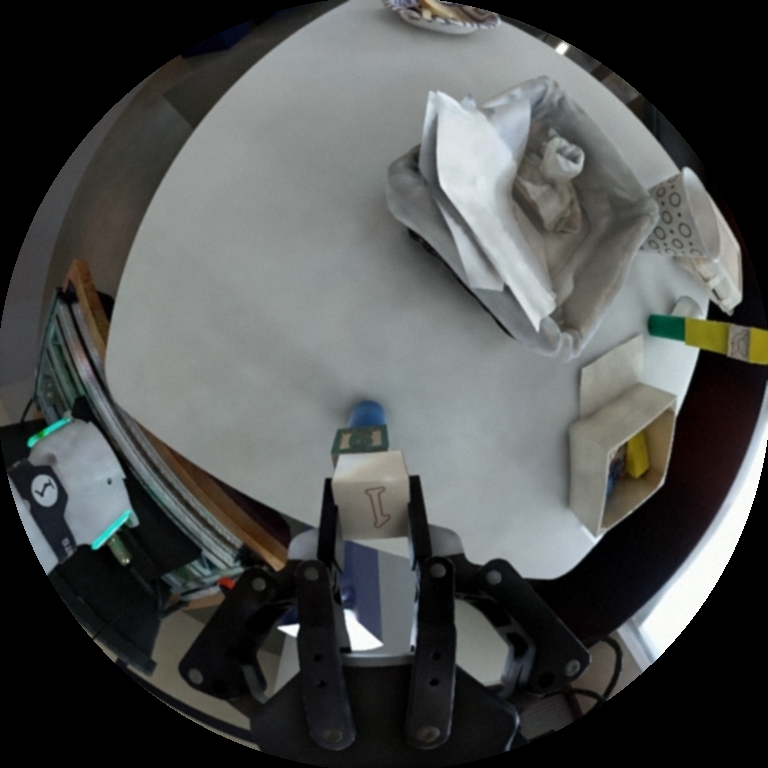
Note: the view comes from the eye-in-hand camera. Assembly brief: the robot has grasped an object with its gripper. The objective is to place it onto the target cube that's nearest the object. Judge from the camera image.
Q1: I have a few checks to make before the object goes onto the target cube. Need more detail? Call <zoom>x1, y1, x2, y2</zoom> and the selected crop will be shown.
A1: <zoom>290, 390, 450, 550</zoom>
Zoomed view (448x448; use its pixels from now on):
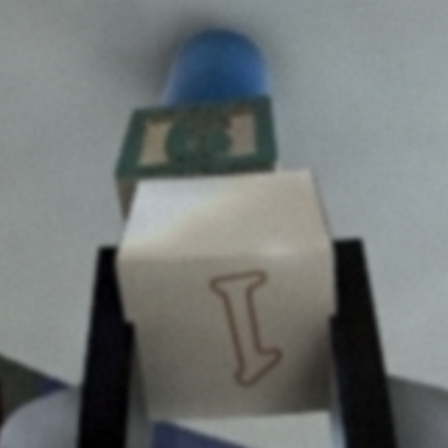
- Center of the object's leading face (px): (232, 249)
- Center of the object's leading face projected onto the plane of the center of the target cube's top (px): (232, 239)
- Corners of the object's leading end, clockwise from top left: (138, 178), (312, 167), (320, 312), (159, 322)
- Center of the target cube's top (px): (206, 240)
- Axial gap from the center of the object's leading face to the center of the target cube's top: 3.6 mm
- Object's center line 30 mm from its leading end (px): (229, 344)
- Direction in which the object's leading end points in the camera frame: [-0.02, -0.13, 0.99]
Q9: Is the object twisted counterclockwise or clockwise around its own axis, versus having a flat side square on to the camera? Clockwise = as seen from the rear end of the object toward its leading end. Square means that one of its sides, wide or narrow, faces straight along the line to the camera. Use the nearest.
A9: Counterclockwise
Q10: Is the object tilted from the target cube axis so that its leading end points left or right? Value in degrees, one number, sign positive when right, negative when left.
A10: +1
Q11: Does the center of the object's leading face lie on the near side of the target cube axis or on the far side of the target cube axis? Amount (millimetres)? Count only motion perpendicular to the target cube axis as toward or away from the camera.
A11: Near side, 0.6 mm
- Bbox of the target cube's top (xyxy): [111, 160, 294, 309]
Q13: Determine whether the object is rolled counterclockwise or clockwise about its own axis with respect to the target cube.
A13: Clockwise
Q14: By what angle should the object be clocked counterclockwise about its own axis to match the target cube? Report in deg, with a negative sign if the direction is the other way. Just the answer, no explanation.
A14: +2
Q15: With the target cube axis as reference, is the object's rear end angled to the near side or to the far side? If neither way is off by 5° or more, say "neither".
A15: Near side
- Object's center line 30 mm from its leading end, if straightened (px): (231, 361)
